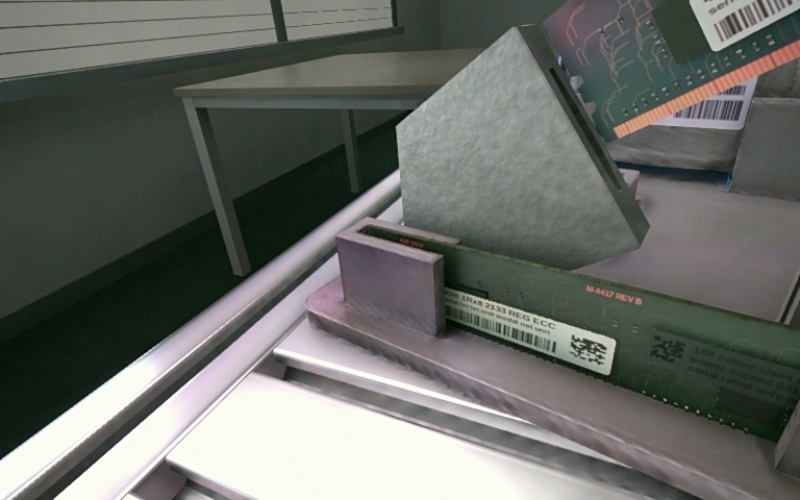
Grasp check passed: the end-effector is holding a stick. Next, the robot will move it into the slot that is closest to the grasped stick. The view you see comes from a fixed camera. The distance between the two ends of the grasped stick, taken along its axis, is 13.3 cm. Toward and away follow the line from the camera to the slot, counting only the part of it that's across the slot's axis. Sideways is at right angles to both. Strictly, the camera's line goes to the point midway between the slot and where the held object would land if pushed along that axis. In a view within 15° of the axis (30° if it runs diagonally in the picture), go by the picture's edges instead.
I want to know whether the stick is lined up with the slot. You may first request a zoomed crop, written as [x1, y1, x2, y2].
[400, 0, 710, 310]
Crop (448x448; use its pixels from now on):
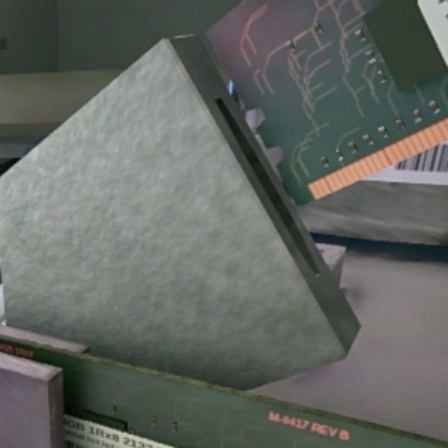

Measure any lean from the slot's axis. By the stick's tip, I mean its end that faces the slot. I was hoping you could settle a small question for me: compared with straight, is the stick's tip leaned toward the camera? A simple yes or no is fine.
No

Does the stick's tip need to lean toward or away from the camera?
It needs to lean toward the camera.

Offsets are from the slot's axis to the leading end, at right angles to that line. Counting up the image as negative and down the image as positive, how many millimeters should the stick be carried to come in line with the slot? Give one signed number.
+10.3 mm

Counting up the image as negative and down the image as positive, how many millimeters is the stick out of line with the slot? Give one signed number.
-10.3 mm

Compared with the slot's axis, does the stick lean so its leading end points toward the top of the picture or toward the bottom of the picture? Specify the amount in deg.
Up, 2 degrees

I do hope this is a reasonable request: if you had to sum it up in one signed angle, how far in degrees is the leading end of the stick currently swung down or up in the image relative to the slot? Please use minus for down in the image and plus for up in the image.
+2°

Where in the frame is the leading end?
(253,120)

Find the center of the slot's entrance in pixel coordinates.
(269,187)

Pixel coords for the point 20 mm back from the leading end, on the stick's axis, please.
(387,38)

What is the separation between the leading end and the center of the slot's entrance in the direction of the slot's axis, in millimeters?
3.0 mm

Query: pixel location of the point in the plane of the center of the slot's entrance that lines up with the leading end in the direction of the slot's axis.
(236,131)

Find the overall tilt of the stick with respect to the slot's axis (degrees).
9 degrees
